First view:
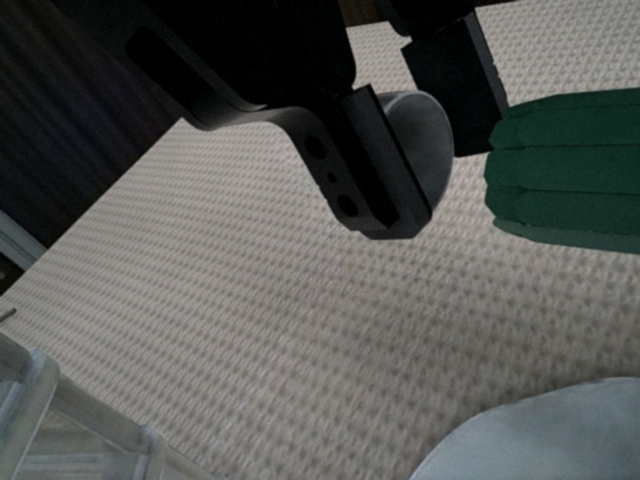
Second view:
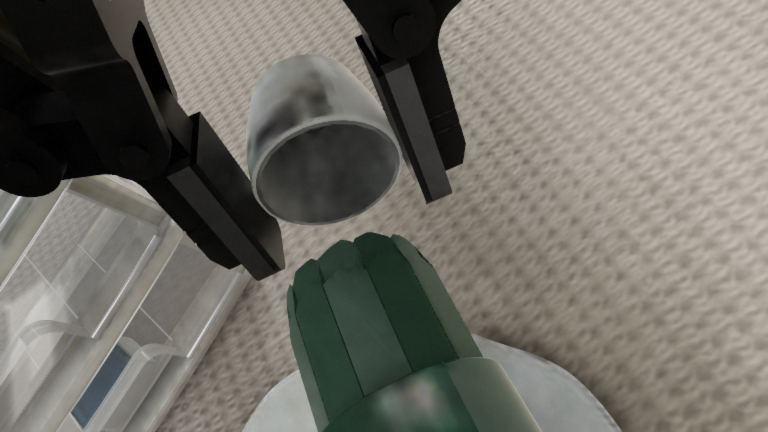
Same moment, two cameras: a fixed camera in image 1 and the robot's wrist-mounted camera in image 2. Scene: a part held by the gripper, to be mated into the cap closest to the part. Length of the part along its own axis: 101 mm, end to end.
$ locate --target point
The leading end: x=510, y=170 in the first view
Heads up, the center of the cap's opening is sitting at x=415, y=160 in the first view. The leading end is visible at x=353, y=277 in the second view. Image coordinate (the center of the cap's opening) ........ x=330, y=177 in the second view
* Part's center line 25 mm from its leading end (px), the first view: x=632, y=172
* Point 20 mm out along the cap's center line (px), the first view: x=478, y=163
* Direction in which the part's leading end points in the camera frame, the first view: [-0.72, -0.12, 0.69]
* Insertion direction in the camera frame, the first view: [-0.66, -0.16, 0.73]
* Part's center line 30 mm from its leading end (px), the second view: x=407, y=405
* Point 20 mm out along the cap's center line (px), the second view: x=350, y=238
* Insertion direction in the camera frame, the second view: [-0.29, -0.75, 0.60]
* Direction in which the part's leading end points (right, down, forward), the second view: [-0.37, -0.71, 0.60]
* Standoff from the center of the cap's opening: 29.7 mm
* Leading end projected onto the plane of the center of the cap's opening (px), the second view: x=323, y=181
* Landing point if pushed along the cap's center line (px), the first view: x=411, y=164
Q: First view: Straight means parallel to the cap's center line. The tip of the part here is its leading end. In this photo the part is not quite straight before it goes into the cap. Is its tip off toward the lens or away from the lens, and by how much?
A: Toward the lens, 4°
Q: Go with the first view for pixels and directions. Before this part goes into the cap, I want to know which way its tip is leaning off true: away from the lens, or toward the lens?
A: Toward the lens
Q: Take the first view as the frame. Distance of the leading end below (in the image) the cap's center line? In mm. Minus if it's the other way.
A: 1.1
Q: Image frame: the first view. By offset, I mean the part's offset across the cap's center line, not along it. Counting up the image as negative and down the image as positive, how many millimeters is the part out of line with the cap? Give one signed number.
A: +1.1 mm
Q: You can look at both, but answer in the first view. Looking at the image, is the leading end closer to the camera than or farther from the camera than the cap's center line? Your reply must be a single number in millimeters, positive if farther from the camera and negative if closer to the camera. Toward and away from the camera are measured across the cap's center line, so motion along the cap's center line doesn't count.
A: -1.6
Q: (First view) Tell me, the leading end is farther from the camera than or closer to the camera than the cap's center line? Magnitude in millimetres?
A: Closer, 1.6 mm
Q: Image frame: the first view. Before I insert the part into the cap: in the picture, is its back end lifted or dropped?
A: Lifted
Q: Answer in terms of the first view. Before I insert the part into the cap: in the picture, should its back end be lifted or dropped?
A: Dropped
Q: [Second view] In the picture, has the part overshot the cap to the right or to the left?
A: It has overshot to the left.
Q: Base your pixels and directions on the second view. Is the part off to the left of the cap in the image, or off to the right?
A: It's off to the left.
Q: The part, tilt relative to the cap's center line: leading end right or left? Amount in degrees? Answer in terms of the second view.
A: Left, 5°
